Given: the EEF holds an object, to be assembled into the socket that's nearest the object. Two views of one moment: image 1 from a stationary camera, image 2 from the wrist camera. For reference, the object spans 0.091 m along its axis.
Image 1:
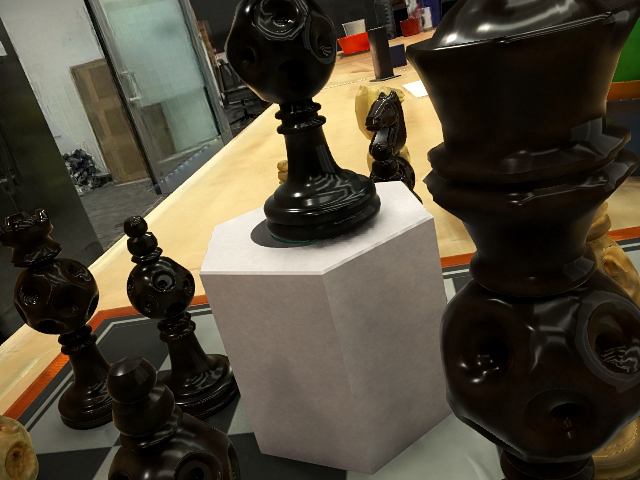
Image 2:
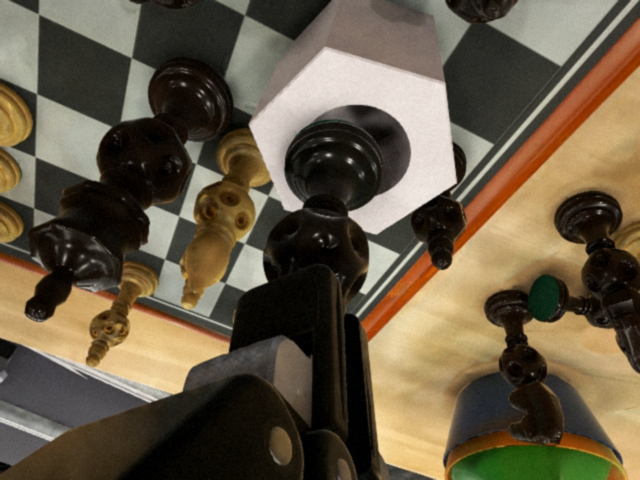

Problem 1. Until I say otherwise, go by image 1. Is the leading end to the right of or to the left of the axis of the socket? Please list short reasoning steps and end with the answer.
Leading end at x=324, y=219, socket at x=311, y=221
Gap along the axis ≈ 1.5 mm
Pushed straight in, it lands at x=326, y=224
Its miss has a component of 13.7 px right
Scale that way ≈ 3.58 px/mm
Offset = 13.7 / 3.58 = 3.8 mm
=> Right
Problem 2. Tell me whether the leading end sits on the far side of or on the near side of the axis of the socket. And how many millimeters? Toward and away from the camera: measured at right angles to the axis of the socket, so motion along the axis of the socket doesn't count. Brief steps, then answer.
Image 1: leading end at x=324, y=219, socket at x=311, y=221
Image 2: leading end at x=333, y=162, socket at x=354, y=155
Let g be the gap along the axis, d the offset away from image 1's camera, and s the offset to the right in image 1
s ≈ 3.8 mm
In image 1 it looks -0.4 mm out along the axis: 0.94 g + 0.33 d = -0.4
In image 2 it looks -6.3 mm across the axis (right is positive): 0.98 d - 0.18 s = -6.3
Solving: g = 1.6 mm, d = -5.7 mm
=> 5.7 mm to the near side
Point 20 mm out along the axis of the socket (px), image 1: x=294, y=153
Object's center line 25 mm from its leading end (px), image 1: x=302, y=129
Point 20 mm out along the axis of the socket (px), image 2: x=349, y=191
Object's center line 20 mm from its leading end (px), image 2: x=327, y=199
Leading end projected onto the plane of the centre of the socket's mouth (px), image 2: x=334, y=160
